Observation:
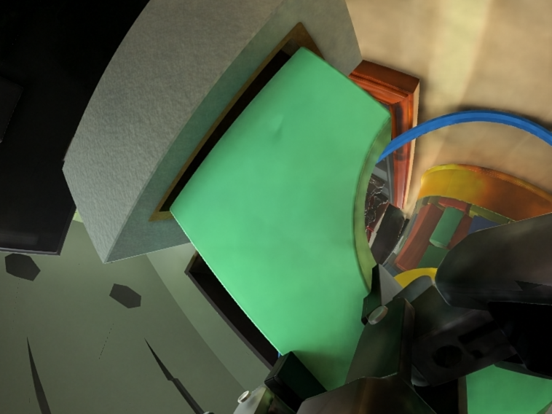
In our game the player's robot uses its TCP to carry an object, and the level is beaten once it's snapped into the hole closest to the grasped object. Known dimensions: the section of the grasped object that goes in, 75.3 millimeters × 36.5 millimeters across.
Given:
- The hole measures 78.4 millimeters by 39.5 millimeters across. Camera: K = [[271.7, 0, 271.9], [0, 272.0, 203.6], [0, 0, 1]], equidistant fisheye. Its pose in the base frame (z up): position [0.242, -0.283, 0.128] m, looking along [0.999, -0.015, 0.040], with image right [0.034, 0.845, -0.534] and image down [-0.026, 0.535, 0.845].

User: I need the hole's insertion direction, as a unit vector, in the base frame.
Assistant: [0.25, -0.94, -0.25]

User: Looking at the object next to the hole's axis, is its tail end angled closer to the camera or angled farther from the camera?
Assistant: Closer

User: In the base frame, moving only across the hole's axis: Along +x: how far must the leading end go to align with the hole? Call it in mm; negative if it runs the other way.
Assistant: -0.3

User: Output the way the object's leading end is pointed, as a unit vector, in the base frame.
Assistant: [0.28, -0.93, -0.25]

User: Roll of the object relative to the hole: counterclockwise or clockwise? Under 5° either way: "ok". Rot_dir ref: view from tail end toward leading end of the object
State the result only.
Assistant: ok

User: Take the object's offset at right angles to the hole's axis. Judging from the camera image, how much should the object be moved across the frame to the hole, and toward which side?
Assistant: 1.8 mm toward the left

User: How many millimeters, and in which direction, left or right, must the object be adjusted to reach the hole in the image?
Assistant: 1.8 mm, left

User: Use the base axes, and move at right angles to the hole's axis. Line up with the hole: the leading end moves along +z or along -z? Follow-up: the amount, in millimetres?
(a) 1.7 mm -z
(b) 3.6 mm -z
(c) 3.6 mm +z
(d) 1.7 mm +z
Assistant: d
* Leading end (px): (251, 140)
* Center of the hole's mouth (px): (244, 139)
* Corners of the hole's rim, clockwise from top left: (292, 35), (323, 80), (216, 206), (157, 212)
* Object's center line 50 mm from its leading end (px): (344, 237)
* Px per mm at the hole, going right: 2.6
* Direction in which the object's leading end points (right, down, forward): [-0.64, -0.72, 0.28]
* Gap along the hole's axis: 2.3 mm
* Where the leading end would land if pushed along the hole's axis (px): (248, 136)
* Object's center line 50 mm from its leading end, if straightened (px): (344, 237)
